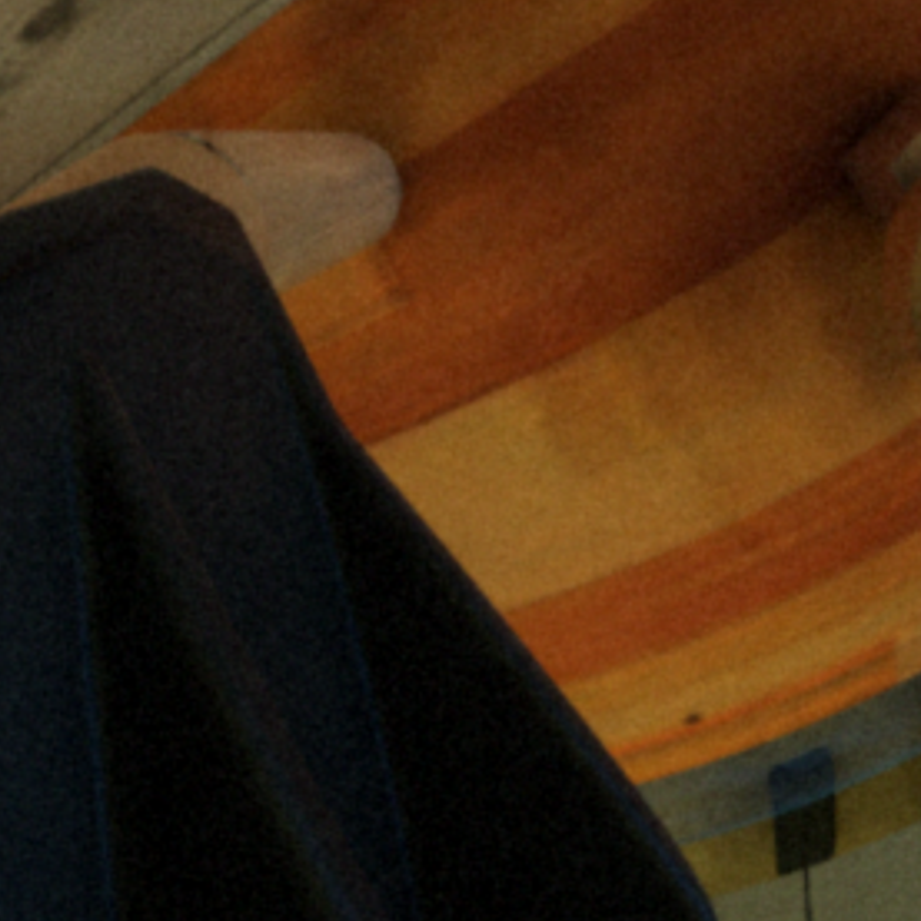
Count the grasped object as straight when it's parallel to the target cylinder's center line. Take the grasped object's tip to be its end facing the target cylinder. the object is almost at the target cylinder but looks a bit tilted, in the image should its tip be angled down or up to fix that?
its tip should be angled down.

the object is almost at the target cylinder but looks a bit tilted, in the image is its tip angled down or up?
its tip is angled up.

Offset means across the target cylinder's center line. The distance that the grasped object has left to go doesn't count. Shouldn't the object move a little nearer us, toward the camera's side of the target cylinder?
No

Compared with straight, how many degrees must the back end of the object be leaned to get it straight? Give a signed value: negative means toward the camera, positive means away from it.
+6.9°

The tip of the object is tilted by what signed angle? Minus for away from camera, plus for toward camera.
-6.9°
